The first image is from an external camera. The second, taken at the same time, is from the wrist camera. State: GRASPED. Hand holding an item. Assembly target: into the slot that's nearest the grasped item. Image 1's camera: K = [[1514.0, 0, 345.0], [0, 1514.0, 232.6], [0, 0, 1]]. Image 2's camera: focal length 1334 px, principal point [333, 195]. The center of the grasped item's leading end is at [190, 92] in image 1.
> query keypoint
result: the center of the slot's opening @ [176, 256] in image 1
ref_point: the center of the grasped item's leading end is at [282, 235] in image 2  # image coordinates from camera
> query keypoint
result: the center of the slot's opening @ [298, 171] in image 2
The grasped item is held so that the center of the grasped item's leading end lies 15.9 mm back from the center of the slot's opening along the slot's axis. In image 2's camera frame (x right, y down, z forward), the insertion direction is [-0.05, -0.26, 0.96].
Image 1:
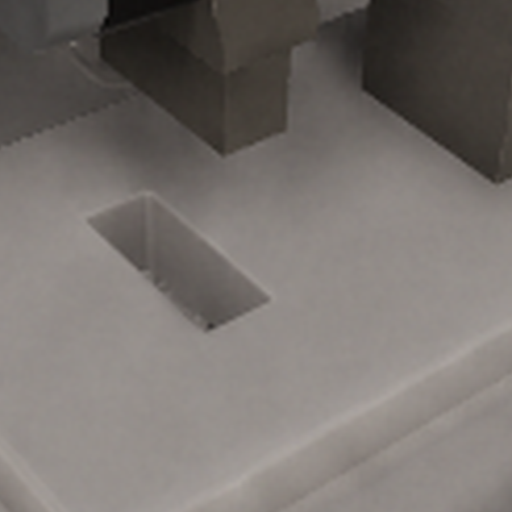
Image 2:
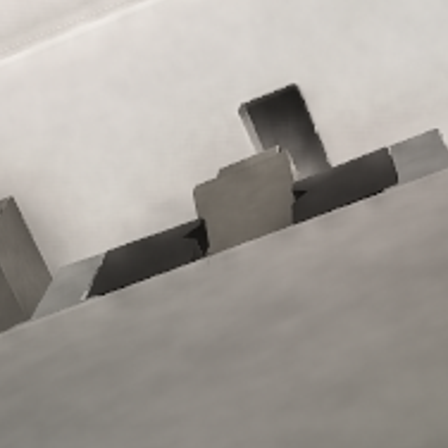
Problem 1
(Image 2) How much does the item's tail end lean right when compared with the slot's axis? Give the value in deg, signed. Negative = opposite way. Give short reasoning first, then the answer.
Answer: Leading end at [282, 235]
10 mm back along its center line: [282, 264]
If it were straight, that would be at [283, 264]
The difference has a component of 0.7 px left
At about 10.11 px/mm, that's 0.7 / 10.11 = 0.1 mm
Its tail end leans asin(0.1 / 10) = 1° that way, so its leading end points right
Final answer: -1
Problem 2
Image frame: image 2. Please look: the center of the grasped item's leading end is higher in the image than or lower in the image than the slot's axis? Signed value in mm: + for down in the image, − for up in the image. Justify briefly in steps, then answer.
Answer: Leading end at [282, 235], slot at [298, 171]
Gap along the axis ≈ 15.9 mm
Pushed straight in, it lands at [280, 196]
Its miss has a component of 25.0 px down in the image
Scale that way ≈ 8.24 px/mm
Offset = 25.0 / 8.24 = 3.0 mm
Final answer: 3.0
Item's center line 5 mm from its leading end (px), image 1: [191, 44]
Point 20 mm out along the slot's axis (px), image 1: [176, 75]
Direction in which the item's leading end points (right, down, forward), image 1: [-0.08, 0.77, 0.63]
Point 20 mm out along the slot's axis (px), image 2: [302, 218]
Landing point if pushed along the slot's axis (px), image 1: [189, 232]
